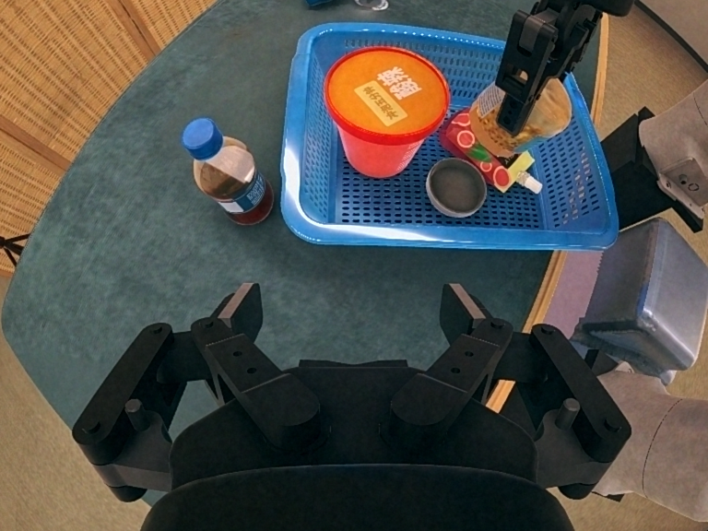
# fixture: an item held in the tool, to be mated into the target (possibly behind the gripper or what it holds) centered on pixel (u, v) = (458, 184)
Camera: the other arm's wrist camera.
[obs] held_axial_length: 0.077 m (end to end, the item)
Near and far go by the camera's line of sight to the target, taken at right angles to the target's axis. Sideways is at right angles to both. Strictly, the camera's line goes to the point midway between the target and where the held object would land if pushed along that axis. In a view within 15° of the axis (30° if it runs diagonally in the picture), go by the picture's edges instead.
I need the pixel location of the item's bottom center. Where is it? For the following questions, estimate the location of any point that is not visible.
(495, 127)
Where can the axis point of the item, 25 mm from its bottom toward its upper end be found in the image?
(511, 116)
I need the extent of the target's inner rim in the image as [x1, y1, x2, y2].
[430, 159, 484, 211]
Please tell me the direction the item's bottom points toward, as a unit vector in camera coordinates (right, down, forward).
[-0.25, 0.10, 0.96]
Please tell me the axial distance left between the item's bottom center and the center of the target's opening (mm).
79.7
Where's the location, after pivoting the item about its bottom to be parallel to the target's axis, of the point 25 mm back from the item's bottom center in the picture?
(505, 112)
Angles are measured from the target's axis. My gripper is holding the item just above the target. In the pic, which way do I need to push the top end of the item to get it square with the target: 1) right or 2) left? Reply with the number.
2
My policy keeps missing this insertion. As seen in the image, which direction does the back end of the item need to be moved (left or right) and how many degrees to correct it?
Left, 14 degrees
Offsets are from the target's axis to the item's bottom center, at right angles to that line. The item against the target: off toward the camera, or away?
away
